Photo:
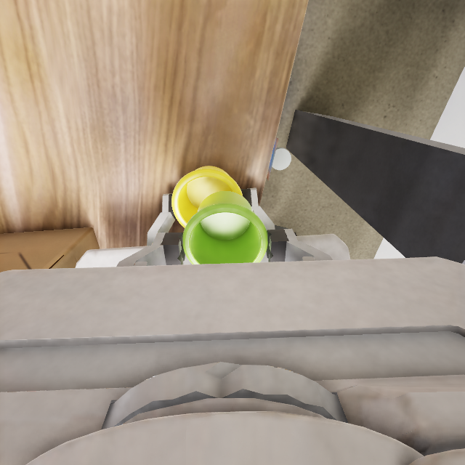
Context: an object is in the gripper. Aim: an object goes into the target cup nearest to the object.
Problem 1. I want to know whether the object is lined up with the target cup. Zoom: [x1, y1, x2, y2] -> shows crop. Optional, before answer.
[140, 90, 320, 270]
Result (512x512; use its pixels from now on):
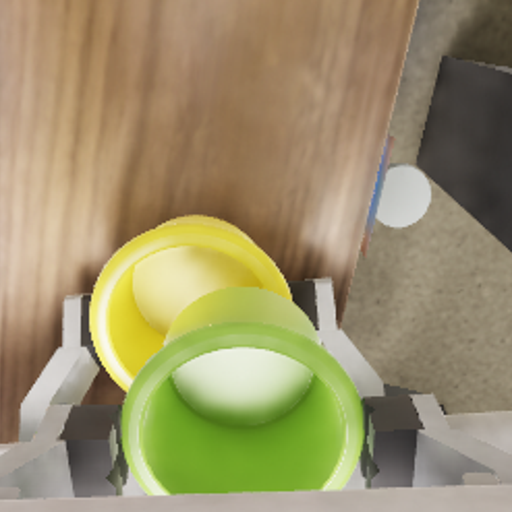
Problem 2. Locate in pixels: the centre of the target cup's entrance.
(192, 327)
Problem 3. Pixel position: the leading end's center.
(242, 360)
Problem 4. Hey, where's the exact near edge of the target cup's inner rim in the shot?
(195, 246)
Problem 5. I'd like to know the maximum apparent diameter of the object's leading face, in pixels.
160 px
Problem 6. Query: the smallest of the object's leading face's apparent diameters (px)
143 px
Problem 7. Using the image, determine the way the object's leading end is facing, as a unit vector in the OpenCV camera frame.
[-0.03, -0.49, 0.87]
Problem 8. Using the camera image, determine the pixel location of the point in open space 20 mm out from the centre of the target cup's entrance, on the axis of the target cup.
(188, 358)
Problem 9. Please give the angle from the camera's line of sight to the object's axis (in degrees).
26°
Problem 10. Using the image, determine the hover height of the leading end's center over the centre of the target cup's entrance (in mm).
18 mm
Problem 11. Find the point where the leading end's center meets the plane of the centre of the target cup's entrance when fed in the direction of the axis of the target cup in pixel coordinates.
(241, 333)
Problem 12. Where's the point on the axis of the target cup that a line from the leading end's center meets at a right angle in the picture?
(189, 354)
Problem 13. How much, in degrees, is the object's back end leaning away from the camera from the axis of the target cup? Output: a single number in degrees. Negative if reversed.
1
